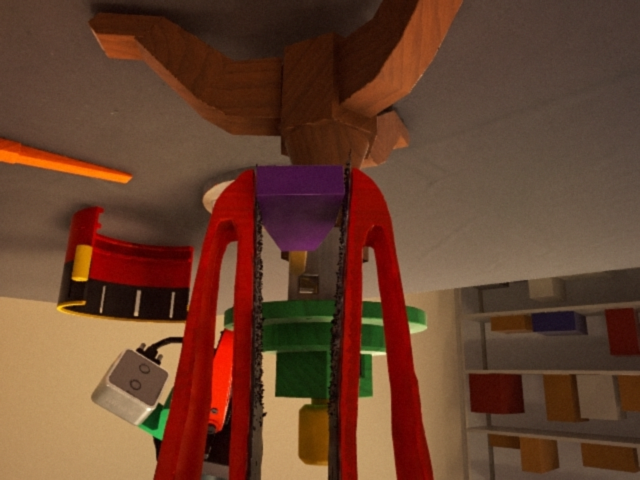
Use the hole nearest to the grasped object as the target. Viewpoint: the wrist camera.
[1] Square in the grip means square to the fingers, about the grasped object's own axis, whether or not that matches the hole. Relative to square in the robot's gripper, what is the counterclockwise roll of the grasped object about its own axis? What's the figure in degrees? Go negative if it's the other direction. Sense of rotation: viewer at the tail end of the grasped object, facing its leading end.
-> 2
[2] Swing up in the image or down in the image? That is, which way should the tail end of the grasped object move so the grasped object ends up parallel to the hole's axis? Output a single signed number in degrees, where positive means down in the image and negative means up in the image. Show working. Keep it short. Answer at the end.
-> Leading end at (296, 268)
50 mm back along its center line: (298, 221)
If it were straight, that would be at (302, 222)
The difference has a component of 1.0 px up in the image
At about 4.16 px/mm, that's 1.0 / 4.16 = 0.2 mm
Its tail end leans asin(0.2 / 50) = 0° that way
Final answer: 0
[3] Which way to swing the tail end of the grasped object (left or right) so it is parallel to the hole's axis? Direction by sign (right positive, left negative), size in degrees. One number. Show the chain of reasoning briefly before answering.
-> Leading end at (296, 268)
50 mm back along its center line: (298, 221)
If it were straight, that would be at (302, 222)
The difference has a component of 4.0 px left
At about 4.37 px/mm, that's 4.0 / 4.37 = 0.9 mm
Its tail end leans asin(0.9 / 50) = 1° that way, so its leading end points right
Final answer: 1
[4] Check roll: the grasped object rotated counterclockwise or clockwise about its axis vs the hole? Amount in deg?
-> 3° counterclockwise
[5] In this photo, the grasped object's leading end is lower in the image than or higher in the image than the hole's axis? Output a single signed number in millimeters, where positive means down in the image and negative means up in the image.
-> -4.9
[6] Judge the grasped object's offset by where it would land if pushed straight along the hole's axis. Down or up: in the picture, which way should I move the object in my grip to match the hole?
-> down
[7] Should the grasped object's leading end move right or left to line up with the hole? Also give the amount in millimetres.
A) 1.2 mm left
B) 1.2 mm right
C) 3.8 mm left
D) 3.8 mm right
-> D
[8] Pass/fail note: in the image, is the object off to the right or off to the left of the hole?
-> Off to the left
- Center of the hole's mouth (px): (308, 284)
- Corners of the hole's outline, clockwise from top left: (299, 275), (317, 275), (317, 293), (299, 292)
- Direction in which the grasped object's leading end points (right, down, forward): [-0.05, 0.28, 0.96]
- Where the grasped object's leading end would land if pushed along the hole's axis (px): (296, 269)
